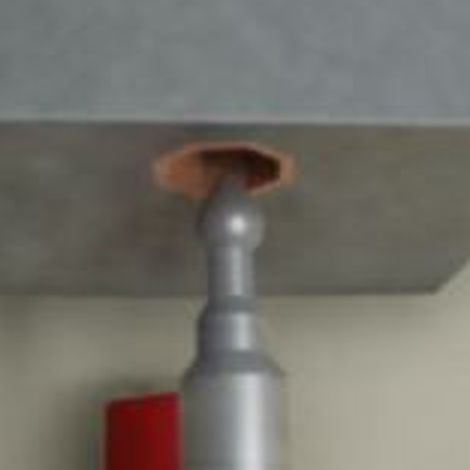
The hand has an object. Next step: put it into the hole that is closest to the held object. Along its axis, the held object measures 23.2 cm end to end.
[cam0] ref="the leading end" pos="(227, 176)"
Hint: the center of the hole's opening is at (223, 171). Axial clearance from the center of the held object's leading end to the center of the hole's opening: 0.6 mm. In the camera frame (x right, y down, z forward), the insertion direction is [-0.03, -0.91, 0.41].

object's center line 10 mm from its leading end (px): (230, 288)
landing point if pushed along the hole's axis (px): (227, 169)
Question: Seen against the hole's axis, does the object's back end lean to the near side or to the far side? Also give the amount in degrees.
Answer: far side, 3°
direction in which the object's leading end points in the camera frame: [-0.03, -0.93, 0.36]
